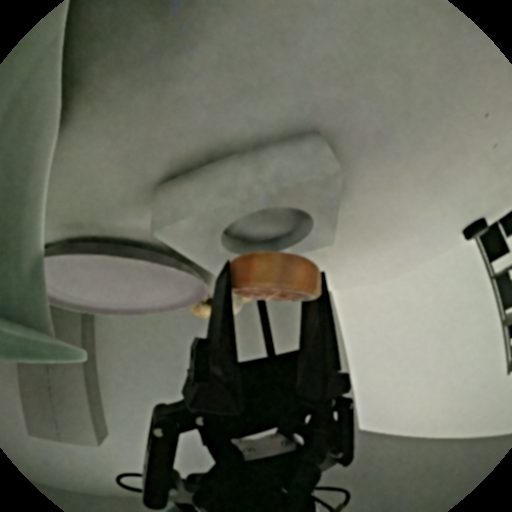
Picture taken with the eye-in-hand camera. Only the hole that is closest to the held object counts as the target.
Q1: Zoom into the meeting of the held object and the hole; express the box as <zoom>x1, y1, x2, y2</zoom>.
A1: <zoom>190, 160, 350, 320</zoom>
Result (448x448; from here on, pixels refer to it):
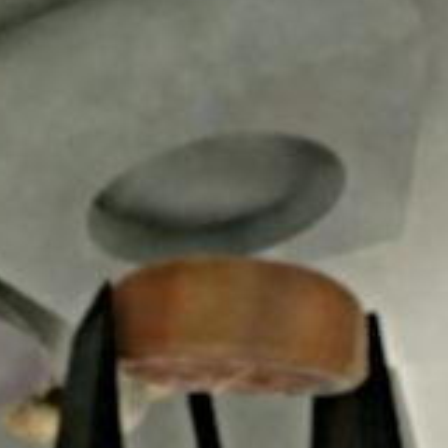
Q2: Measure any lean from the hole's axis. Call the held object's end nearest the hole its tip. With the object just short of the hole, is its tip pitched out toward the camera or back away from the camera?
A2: Out toward the camera
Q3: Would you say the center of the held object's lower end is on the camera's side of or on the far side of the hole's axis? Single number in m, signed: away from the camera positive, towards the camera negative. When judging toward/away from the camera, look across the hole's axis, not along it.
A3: 0.001
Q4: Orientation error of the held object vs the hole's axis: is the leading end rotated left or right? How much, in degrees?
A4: 15.4° right
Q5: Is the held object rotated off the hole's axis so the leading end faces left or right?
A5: right
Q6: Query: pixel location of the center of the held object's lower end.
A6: (236, 287)
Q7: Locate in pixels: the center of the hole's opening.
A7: (218, 211)
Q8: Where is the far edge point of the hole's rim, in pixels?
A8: (230, 261)
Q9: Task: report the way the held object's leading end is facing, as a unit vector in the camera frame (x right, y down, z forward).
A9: [0.08, -0.95, 0.30]
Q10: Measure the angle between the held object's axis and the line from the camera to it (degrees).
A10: 73.8
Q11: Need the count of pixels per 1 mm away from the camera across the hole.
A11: 2.0
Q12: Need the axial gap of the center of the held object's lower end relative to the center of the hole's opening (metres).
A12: 0.018
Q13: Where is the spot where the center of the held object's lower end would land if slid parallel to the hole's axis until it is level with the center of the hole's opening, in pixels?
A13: (219, 212)
